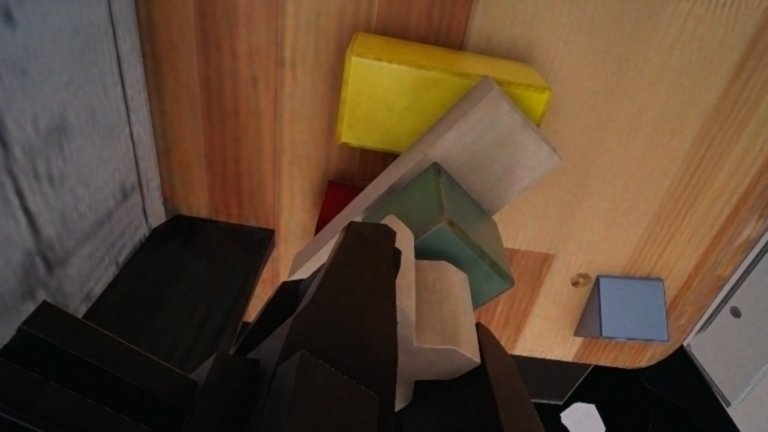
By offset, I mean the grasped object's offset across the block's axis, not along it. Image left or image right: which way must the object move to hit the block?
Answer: Image right

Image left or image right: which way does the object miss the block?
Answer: Image left

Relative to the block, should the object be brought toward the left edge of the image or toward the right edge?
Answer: It should be brought toward the right edge.

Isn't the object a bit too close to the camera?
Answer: Yes

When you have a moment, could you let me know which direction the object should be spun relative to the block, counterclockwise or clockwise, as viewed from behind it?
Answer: Clockwise

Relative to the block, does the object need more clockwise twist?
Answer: Yes.
